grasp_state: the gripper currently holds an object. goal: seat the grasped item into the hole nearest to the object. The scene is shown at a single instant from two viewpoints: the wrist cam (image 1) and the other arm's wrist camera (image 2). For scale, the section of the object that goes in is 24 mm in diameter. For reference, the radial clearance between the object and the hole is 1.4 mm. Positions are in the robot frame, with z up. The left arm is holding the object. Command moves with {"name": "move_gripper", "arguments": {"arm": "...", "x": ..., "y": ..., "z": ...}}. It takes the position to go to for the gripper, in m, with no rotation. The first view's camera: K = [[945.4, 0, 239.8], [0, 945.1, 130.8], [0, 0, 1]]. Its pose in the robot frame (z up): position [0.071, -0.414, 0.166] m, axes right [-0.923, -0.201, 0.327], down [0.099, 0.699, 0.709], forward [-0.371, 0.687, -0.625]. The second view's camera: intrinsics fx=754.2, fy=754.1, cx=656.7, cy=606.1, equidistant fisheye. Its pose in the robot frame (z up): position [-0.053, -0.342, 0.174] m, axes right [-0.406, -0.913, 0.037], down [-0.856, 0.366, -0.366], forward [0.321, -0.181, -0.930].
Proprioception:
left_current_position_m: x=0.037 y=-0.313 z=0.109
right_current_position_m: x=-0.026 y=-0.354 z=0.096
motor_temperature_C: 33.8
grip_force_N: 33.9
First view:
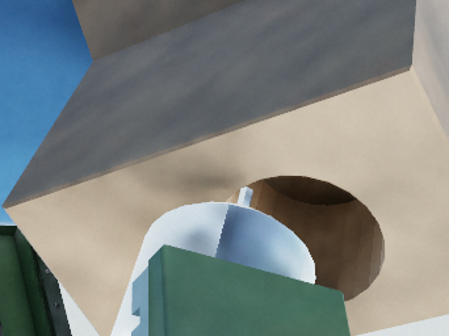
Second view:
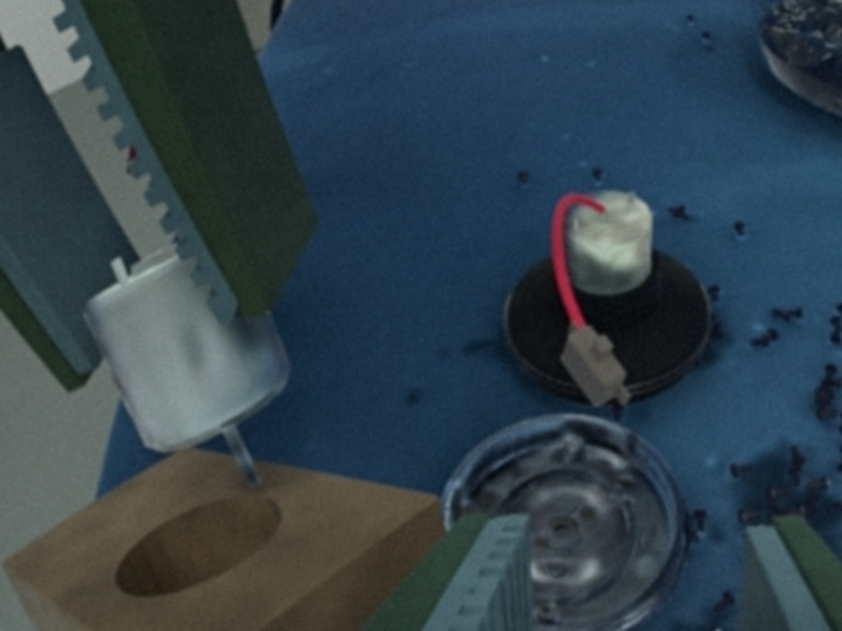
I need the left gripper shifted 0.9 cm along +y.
{"name": "move_gripper", "arguments": {"arm": "left", "x": 0.037, "y": -0.304, "z": 0.109}}
